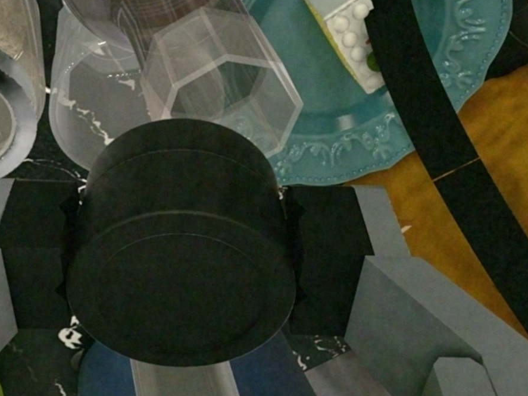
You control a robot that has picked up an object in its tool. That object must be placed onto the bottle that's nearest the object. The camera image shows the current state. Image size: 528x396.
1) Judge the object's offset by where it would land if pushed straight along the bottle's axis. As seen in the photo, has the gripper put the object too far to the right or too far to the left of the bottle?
It has put it too far to the left.

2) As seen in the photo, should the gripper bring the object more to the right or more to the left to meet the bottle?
It should bring it more to the right.

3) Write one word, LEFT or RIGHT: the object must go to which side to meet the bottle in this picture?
RIGHT

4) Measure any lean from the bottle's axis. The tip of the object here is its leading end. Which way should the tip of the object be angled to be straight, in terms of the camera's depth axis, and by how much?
Toward the camera, 6.1°

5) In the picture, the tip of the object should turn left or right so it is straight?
left
